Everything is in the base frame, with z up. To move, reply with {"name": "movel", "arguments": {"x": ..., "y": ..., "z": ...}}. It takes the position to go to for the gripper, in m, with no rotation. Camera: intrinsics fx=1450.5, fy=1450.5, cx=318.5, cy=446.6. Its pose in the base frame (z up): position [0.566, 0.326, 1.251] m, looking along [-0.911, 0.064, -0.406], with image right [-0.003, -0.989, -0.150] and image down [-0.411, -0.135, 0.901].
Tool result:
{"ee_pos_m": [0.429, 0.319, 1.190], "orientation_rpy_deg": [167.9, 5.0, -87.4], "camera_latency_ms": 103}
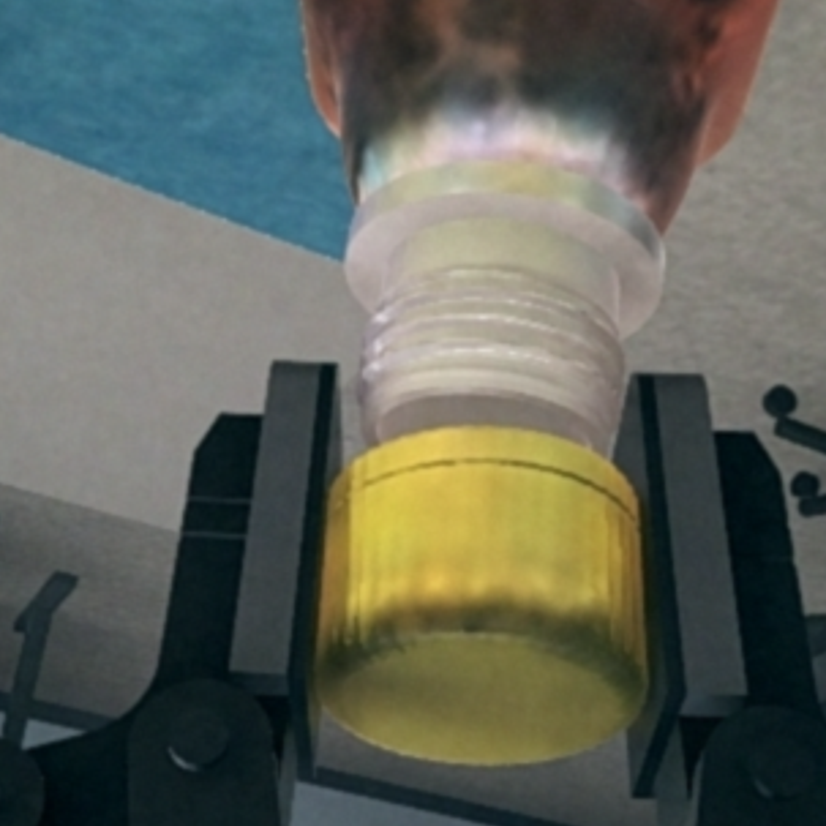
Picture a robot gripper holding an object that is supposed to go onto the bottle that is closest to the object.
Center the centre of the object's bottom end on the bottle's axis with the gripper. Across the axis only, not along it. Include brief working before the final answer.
Now at [0.429, 0.319, 1.190]
Move by [0.002, 0.001, 0.000]
x: 0.429 + 0.002 = 0.431
y: 0.319 + 0.001 = 0.320
z: 1.190 + 0.000 = 1.190
=> {"name": "movel", "arguments": {"x": 0.431, "y": 0.320, "z": 1.190}}
